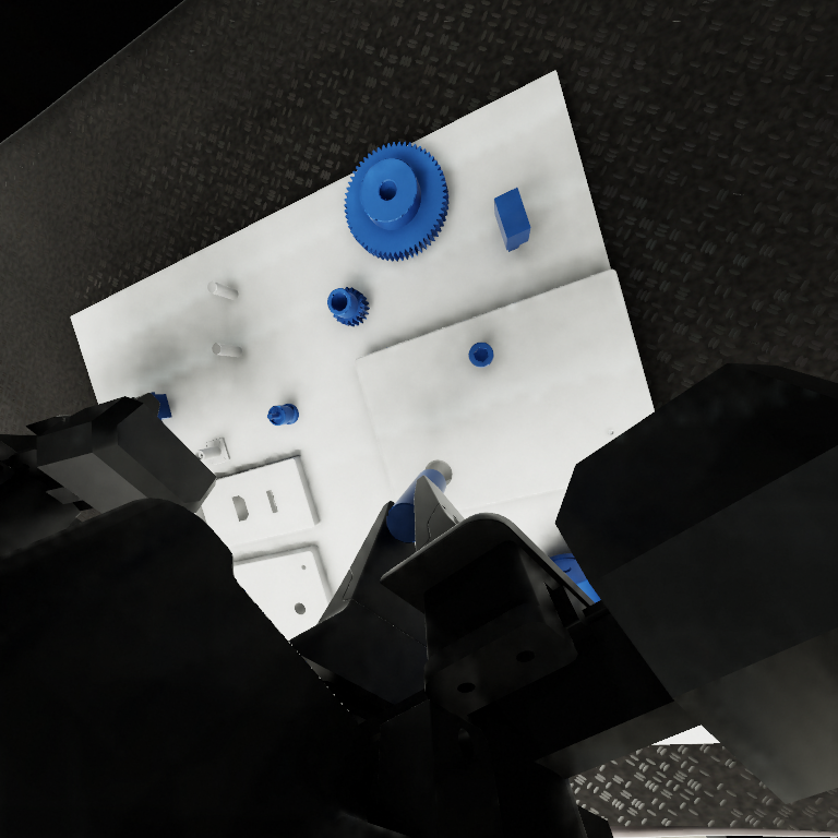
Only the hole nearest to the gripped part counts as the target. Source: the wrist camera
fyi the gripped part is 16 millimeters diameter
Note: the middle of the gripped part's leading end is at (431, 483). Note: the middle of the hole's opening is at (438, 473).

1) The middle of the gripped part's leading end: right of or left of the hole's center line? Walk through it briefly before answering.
Leading end at (431, 483), hole at (438, 473)
Gap along the axis ≈ 27.7 mm
Pushed straight in, it lands at (440, 470)
Its miss has a component of 2.0 px right
Scale that way ≈ 1.66 px/mm
Offset = 2.0 / 1.66 = 1.2 mm
Final answer: right
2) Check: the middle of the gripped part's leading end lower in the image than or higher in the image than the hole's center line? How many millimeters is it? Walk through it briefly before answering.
Leading end at (431, 483), hole at (438, 473)
Gap along the axis ≈ 27.7 mm
Pushed straight in, it lands at (440, 470)
Its miss has a component of 3.1 px up in the image
Scale that way ≈ 1.64 px/mm
Offset = 3.1 / 1.64 = 1.9 mm
Final answer: higher, 1.9 mm
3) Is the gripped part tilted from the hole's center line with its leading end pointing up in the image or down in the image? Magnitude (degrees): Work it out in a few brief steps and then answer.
Leading end at (431, 483)
30 mm back along its center line: (417, 505)
If it were straight, that would be at (417, 503)
The difference has a component of 1.8 px down in the image
At about 2.24 px/mm, that's 1.8 / 2.24 = 0.8 mm
Its back end leans asin(0.8 / 30) = 2° that way, so its leading end points up in the image
Final answer: up, 2°
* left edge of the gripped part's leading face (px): (416, 482)
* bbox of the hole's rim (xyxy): [424, 460, 452, 487]
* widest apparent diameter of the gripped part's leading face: 31 px
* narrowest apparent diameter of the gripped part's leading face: 29 px
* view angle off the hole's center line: 18°
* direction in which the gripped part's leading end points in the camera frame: [0.23, -0.12, 0.97]
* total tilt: 2°
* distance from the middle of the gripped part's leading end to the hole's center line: 2.2 mm
